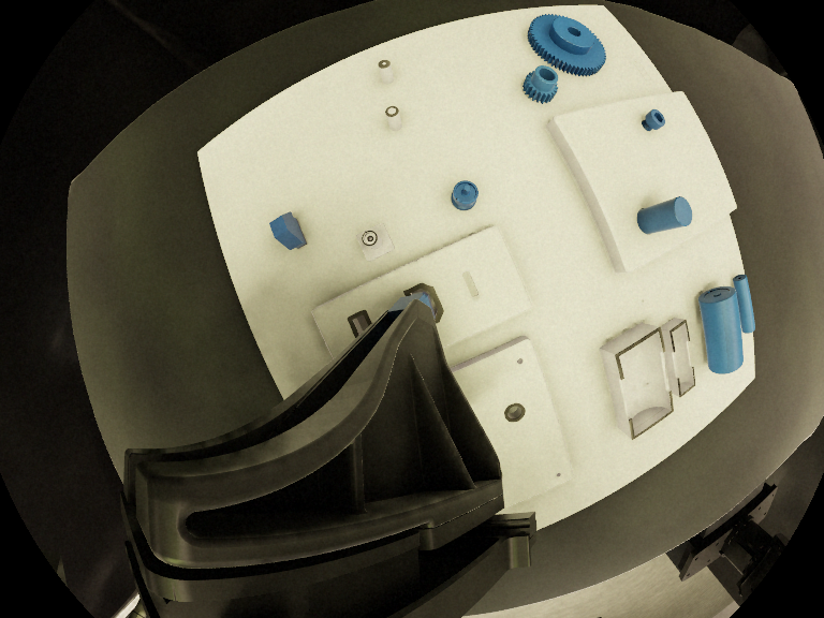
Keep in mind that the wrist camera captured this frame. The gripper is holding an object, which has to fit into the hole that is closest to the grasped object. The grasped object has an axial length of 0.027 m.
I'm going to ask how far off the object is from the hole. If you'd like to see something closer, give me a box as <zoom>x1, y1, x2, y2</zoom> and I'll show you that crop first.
<zoom>370, 260, 480, 370</zoom>
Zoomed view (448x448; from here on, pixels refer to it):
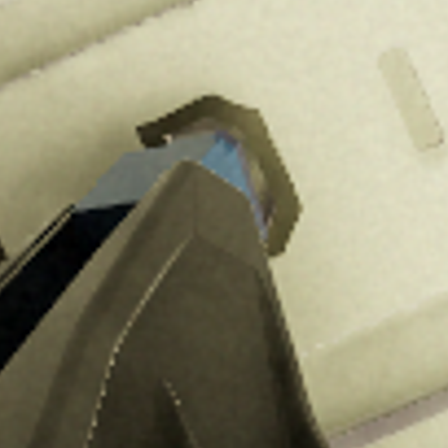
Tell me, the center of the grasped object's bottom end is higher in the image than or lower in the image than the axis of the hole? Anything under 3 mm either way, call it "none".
none
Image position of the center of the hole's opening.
(226,184)
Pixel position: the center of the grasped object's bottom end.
(224,192)
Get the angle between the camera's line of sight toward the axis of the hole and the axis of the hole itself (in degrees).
4°
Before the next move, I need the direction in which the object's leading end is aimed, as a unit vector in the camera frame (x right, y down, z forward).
[0.33, -0.40, 0.85]
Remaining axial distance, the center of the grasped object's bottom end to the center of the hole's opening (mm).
Hard to tell when looking along the axis: probably 4 to 22 mm. A look from the side would help.
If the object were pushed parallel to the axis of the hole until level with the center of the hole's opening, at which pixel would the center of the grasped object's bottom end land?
(228,184)
